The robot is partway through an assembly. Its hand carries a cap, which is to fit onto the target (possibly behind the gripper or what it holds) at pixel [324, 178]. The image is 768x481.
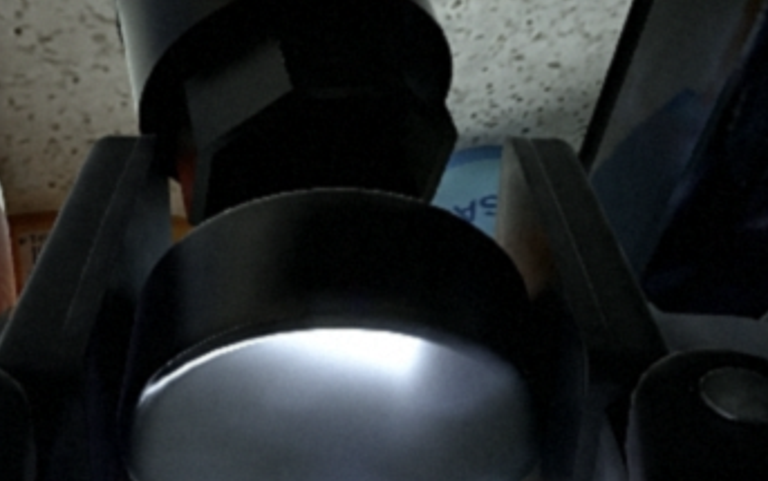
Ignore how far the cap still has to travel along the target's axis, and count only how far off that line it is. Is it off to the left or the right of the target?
left

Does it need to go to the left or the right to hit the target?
right

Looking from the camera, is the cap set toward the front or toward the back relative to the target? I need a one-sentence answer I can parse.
It is set toward the front.

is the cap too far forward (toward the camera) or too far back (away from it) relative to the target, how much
too far forward, 3 mm

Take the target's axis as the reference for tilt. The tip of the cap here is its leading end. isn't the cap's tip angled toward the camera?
no

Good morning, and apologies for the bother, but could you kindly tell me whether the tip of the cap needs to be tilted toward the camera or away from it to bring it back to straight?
Toward

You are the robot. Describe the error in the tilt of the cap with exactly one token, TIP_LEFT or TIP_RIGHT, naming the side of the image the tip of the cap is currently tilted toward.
TIP_RIGHT
